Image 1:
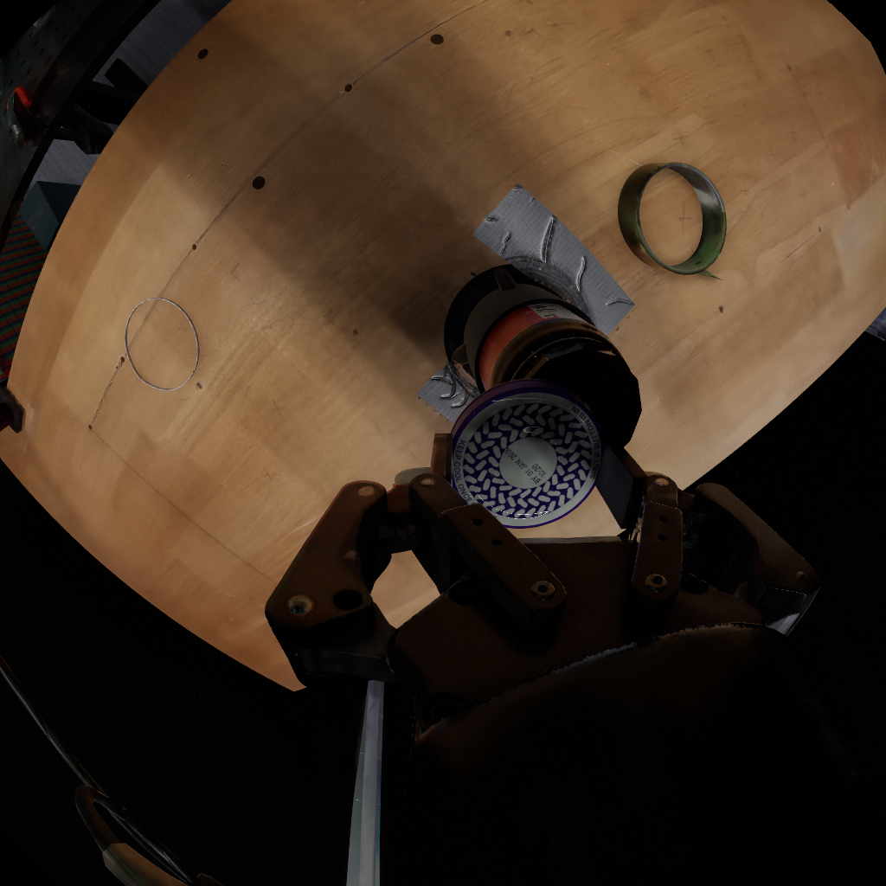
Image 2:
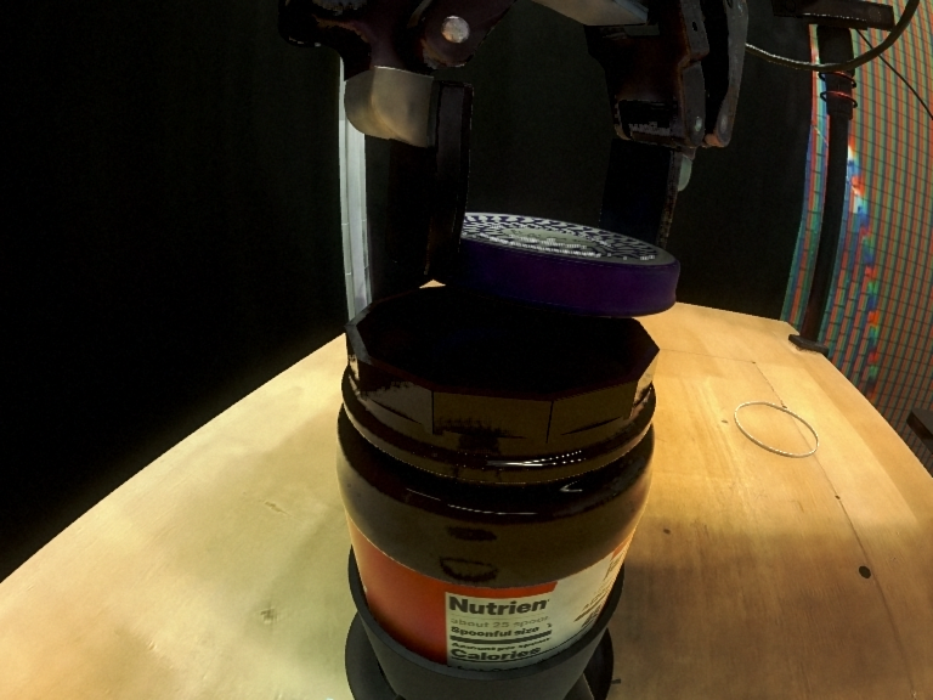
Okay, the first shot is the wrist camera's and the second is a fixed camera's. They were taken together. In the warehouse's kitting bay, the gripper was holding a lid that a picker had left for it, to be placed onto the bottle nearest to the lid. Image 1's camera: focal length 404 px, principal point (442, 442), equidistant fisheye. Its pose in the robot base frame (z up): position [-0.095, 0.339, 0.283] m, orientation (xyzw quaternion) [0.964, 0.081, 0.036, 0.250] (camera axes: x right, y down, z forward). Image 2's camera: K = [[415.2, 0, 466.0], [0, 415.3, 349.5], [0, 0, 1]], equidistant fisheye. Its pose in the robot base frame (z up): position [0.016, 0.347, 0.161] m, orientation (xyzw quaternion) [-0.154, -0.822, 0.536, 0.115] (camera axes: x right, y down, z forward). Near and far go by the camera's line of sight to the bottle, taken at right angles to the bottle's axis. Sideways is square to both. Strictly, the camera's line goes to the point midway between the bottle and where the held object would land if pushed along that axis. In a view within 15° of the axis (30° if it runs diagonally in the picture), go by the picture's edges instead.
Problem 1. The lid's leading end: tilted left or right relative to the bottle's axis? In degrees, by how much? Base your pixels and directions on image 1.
0°

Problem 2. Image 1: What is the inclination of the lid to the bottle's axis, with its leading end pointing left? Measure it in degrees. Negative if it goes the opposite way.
0

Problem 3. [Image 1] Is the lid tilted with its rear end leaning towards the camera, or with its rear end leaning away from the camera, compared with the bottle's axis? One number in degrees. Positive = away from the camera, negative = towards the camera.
-4

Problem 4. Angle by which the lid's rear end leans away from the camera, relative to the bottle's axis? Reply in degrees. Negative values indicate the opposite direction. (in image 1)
-4
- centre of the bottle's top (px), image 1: (580, 416)
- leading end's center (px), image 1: (525, 454)
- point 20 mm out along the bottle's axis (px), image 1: (596, 438)
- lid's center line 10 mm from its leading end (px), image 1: (529, 465)
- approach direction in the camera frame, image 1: [-0.03, -0.49, 0.87]
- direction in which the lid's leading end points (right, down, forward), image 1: [0.02, -0.43, 0.90]
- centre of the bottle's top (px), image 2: (503, 321)
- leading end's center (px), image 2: (544, 269)
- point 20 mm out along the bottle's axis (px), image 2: (508, 217)
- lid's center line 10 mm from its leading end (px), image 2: (550, 230)
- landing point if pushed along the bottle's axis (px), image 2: (542, 288)
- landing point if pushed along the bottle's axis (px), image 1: (522, 448)
